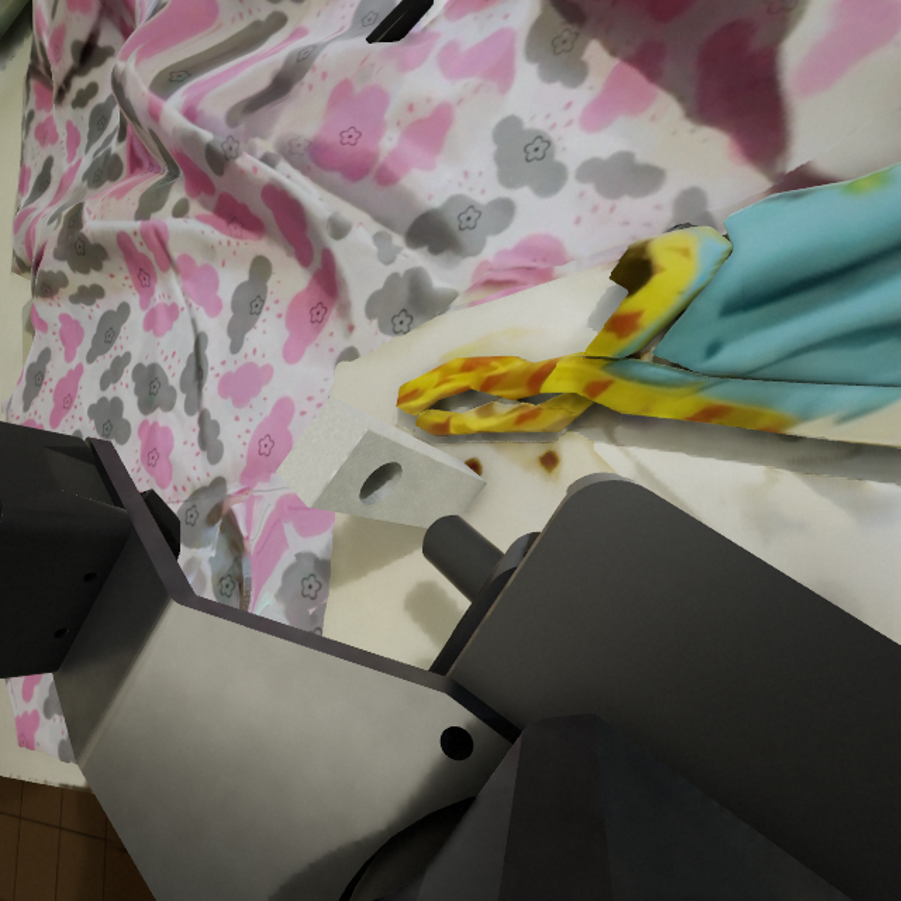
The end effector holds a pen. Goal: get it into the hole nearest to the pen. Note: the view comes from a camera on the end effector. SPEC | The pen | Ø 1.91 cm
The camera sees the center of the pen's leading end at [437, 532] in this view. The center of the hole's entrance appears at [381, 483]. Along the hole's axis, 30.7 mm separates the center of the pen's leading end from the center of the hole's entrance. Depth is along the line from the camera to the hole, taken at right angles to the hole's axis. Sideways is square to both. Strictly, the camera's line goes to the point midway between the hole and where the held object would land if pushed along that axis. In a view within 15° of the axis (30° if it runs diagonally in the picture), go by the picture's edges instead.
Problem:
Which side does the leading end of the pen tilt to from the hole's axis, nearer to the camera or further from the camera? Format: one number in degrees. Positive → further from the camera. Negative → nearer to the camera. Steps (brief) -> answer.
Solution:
Leading end at [437, 532]
20 mm back along its center line: [476, 567]
If it were straight, that would be at [477, 570]
The difference has a component of 2.0 px nearer to the camera
At about 0.86 px/mm, that's 2.0 / 0.86 = 2.3 mm
Its rear end leans asin(2.3 / 20) = 7° that way, so its leading end points further from the camera
Answer: 7
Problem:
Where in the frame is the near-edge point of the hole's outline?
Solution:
[370, 473]
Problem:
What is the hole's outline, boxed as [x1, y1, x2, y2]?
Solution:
[359, 462, 402, 505]
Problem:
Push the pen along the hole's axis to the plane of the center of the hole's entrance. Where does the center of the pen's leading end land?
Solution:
[384, 480]
